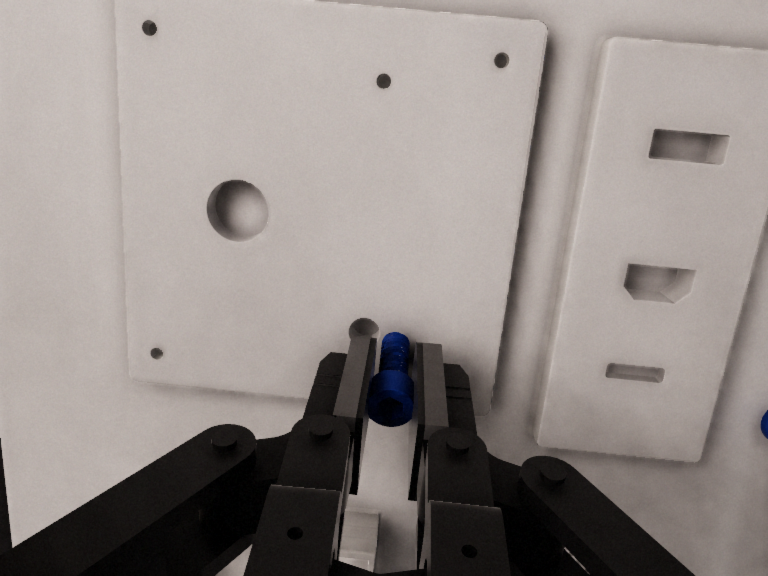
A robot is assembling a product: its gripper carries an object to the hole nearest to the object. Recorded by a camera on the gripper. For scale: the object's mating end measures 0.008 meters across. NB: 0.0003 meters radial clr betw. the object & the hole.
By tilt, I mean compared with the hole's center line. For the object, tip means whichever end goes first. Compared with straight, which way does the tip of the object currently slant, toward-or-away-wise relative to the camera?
Toward the camera
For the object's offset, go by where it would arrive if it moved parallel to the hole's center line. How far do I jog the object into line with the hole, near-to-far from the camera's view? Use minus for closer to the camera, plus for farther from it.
-1 mm
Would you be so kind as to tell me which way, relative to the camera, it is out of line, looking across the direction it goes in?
Away from the camera
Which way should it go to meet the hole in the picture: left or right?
Left
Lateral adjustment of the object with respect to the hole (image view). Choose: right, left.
Left
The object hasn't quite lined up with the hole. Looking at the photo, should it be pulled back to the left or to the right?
It should be pulled back to the left.
